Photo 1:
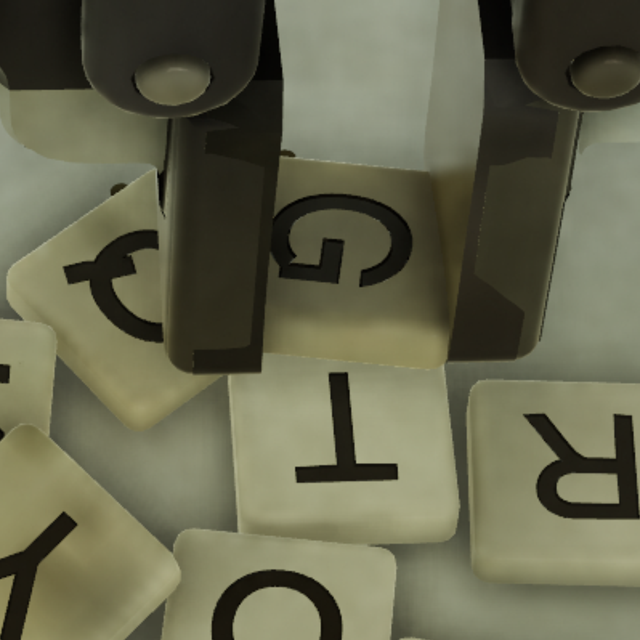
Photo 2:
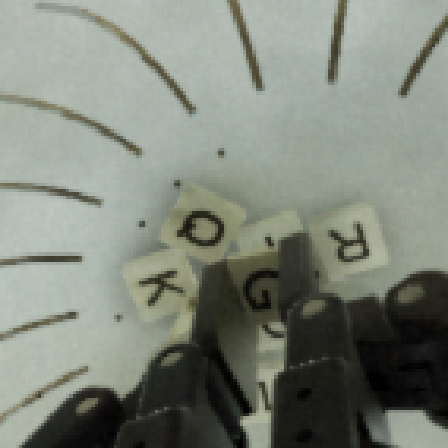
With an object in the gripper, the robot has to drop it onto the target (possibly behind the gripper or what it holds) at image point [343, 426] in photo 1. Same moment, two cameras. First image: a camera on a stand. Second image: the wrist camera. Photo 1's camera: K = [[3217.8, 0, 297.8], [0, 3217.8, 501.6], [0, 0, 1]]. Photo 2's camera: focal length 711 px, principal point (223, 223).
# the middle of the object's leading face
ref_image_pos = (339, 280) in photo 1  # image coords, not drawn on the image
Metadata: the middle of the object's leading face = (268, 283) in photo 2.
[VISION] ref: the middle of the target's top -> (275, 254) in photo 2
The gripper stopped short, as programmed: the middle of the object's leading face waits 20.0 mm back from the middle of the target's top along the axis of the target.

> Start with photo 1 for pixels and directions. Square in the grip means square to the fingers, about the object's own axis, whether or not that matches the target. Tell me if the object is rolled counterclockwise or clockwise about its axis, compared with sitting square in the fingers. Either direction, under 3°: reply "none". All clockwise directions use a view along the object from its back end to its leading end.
clockwise
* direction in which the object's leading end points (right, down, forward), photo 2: [0.13, -0.22, 0.97]
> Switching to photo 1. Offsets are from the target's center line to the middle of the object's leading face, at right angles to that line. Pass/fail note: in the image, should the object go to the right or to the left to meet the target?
To the right
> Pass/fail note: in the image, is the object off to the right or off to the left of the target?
Off to the left
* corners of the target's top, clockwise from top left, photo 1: (227, 340), (443, 335), (463, 515), (239, 522)
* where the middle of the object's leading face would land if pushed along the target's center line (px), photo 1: (326, 421)
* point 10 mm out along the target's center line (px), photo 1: (350, 358)
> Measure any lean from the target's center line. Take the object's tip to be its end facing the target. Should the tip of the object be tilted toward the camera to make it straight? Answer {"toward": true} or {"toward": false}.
{"toward": false}
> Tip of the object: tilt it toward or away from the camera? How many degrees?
Away, 8°
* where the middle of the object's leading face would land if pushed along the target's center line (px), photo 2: (270, 253)
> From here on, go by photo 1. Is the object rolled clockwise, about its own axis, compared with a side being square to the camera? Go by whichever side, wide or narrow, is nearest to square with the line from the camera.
yes
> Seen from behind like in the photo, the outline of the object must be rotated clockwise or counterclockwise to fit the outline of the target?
counterclockwise
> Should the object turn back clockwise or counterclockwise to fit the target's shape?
counterclockwise
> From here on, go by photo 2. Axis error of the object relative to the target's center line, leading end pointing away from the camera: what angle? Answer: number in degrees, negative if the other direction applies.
7
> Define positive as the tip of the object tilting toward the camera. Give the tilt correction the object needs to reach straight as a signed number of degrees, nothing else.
7
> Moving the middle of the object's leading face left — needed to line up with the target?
no
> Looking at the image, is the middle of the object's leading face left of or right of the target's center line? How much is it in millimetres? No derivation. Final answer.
left, 1.5 mm
